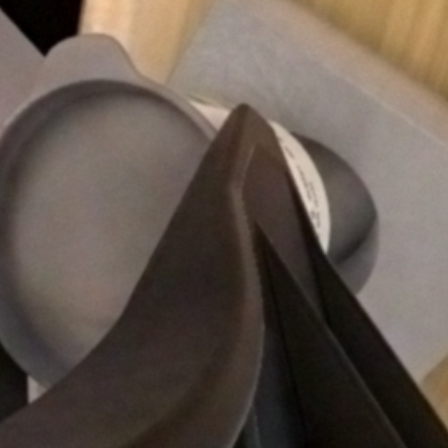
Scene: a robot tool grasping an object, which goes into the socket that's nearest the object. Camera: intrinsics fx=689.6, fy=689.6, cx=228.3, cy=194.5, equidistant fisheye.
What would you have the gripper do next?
Tilt the object's tail end 18° to the right and 17° further from the camera, pivoting on its leading end. Move the object 13.8 mm to the right and 6.8 mm further from the camera. Then slide it straight in.
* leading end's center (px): x=214, y=223
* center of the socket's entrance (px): x=265, y=235
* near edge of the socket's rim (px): x=304, y=136
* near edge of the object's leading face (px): x=265, y=116
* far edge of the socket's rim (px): x=231, y=320
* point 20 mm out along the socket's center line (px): x=254, y=273
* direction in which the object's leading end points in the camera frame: [0.38, -0.04, 0.92]
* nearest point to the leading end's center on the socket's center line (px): x=257, y=263
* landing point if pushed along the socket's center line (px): x=226, y=197
